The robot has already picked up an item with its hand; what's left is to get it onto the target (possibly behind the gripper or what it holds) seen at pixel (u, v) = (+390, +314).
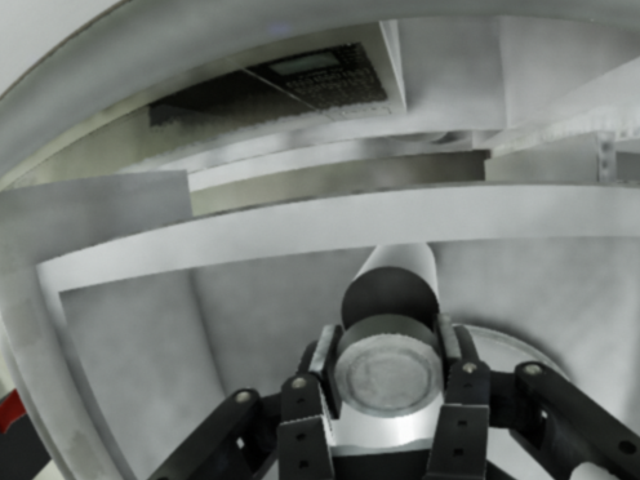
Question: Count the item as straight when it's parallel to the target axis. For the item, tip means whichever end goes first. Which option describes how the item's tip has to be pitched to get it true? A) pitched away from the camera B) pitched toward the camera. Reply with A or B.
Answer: A
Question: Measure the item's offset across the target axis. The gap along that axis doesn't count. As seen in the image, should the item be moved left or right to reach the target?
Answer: Left
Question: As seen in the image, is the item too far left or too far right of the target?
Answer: Too far right
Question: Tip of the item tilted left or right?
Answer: Left
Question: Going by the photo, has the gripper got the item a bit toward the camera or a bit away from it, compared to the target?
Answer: A bit away from the camera, 13 mm.
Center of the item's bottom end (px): [388, 358]
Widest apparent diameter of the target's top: 99 px
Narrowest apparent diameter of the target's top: 92 px
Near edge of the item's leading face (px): [399, 315]
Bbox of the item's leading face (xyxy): [336, 314, 440, 395]
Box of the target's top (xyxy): [340, 266, 440, 359]
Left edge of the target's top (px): [341, 304]
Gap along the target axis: 13 mm
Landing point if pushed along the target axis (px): [391, 344]
